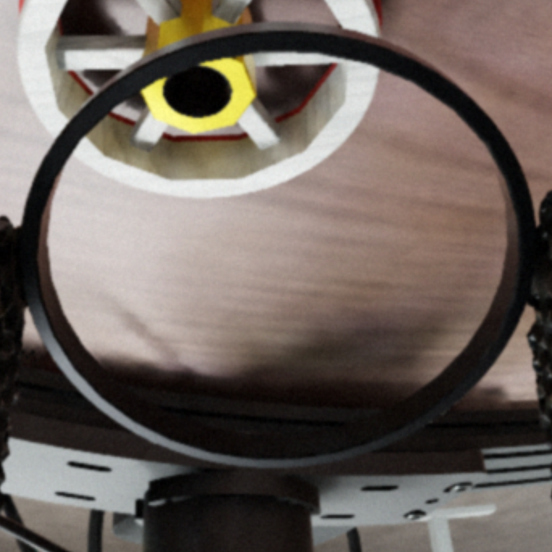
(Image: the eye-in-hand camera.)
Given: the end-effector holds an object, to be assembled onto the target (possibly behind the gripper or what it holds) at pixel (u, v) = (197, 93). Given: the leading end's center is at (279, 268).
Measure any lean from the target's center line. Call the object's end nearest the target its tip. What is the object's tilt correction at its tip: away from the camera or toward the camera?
The tip needs 23° toward the camera.
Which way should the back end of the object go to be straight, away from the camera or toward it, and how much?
Away from the camera, 23 degrees.
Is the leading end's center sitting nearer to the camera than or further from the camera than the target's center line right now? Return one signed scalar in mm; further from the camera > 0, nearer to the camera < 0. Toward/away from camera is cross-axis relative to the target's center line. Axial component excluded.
5.0
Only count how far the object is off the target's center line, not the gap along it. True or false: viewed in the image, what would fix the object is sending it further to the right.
False
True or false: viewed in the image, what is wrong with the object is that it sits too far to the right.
True
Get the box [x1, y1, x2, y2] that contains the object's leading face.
[31, 22, 523, 443]
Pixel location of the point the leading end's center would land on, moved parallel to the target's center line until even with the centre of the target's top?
(266, 113)
